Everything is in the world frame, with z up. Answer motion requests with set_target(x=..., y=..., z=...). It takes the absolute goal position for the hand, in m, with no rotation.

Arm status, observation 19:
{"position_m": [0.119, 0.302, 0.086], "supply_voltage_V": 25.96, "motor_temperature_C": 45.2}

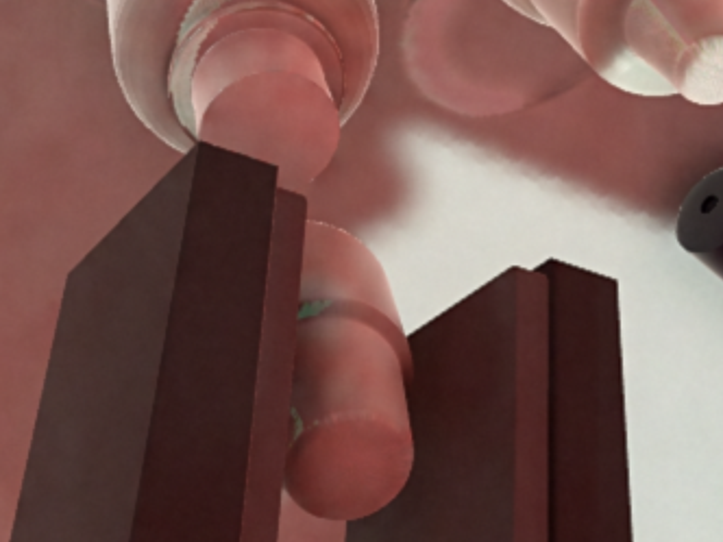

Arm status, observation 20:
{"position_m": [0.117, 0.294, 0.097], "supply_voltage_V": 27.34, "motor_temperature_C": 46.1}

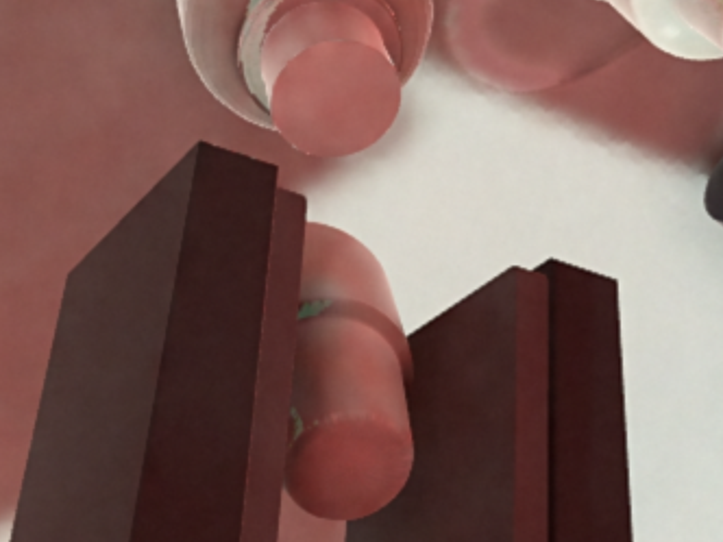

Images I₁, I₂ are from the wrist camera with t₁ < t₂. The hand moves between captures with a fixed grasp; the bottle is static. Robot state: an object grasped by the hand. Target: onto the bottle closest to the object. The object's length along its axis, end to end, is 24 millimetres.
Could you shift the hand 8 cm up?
set_target(x=0.117, y=0.294, z=0.177)
